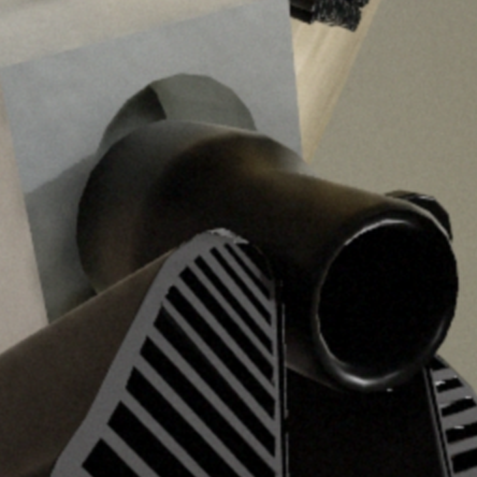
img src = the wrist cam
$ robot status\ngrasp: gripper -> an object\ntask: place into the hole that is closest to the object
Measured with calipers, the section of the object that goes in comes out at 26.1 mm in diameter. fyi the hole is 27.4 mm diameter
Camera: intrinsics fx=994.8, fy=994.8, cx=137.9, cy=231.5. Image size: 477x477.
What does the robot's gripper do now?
Tilt the object's rear end 7° further from the camera, pivoting on its leading end. Shift the object 0.5 cm toward the top of the picture and 0.1 cm further from the camera. Then push it straight in.
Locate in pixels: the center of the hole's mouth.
(181, 180)
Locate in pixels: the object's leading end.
(171, 222)
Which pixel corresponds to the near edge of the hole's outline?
(95, 150)
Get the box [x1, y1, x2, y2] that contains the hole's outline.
[89, 74, 262, 283]
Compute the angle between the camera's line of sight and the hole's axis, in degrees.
38°
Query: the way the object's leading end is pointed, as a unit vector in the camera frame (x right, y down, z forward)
[-0.45, -0.18, 0.87]
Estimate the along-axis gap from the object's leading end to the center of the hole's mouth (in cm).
0.2 cm
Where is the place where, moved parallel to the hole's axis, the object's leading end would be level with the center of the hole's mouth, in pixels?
(160, 218)
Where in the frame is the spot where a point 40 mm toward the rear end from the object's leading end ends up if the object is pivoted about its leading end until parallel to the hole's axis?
(414, 312)
